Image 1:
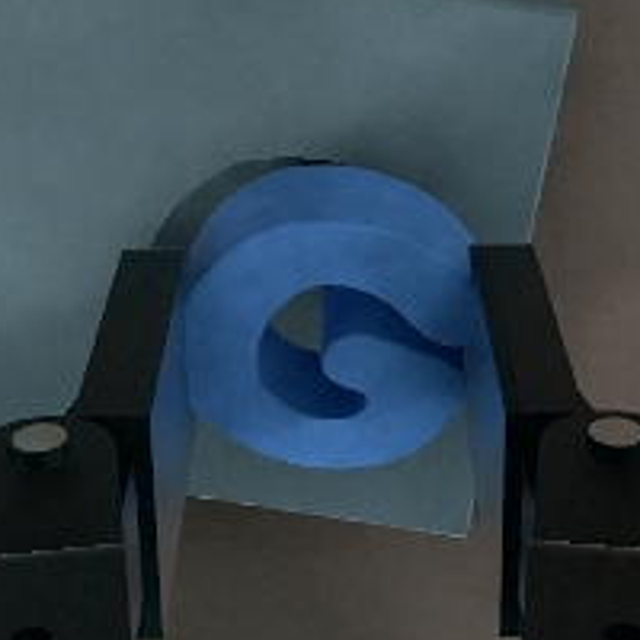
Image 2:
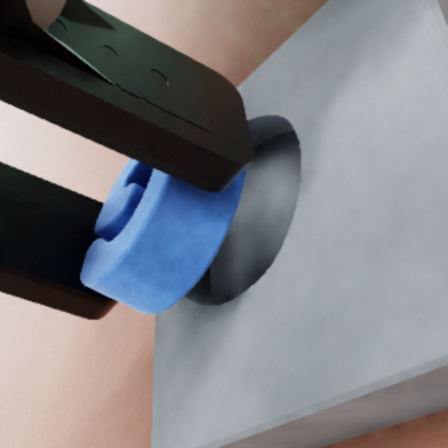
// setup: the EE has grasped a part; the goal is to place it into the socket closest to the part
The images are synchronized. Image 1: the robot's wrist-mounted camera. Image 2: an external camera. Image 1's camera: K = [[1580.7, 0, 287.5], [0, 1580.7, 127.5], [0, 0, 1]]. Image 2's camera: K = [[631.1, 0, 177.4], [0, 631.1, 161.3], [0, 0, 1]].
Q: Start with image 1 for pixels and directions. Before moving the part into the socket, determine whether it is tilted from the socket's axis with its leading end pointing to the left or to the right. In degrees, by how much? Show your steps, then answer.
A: Leading end at [328, 282]
10 mm back along its center line: [328, 336]
If it were straight, that would be at [327, 319]
The difference has a component of 1.6 px to the right
At about 9.66 px/mm, that's 1.6 / 9.66 = 0.2 mm
Its tail end leans asin(0.2 / 10) = 1° that way, so its leading end points to the left
Answer: 1 degree left
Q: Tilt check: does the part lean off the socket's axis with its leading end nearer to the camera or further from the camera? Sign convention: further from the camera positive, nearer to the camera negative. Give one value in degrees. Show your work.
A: If it were straight, the part would be seen about 22° from end-on
It's seen about 34° from end-on
Its tail end leans 34 - 22 = 12° further from the camera, so its leading end points nearer to the camera
Answer: -12
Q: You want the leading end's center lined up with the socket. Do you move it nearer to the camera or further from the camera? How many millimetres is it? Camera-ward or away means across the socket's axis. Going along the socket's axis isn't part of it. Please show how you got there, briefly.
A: Image 1: leading end at [328, 282], socket at [293, 296]
Image 2: leading end at [190, 230], socket at [232, 209]
Let g be the gap along the axis, d the offset away from image 1's camera, and s the offset to the right in image 1
s ≈ 3.8 mm
In image 1 it looks -1.7 mm out along the axis: 0.39 g + 0.92 d - 0.03 s = -1.7
In image 2 it looks 5.4 mm out along the axis: 0.85 g + 0.39 d + 0.35 s = 5.4
Solving: g = 6.9 mm, d = -4.7 mm
Answer: 4.7 mm further
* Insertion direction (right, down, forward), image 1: [0.03, -0.28, 0.96]
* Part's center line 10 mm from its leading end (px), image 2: [139, 203]
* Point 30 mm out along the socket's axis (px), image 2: [79, 148]
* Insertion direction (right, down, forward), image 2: [0.83, 0.35, 0.43]
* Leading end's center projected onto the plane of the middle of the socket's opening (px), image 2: [222, 242]
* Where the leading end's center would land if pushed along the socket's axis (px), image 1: [328, 259]
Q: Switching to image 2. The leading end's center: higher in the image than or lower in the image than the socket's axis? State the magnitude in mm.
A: 5.9 mm lower
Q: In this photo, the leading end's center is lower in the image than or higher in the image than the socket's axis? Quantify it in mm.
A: 5.9 mm lower
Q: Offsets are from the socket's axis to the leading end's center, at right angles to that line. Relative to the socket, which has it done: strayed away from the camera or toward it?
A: toward
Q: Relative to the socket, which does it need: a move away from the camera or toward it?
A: away
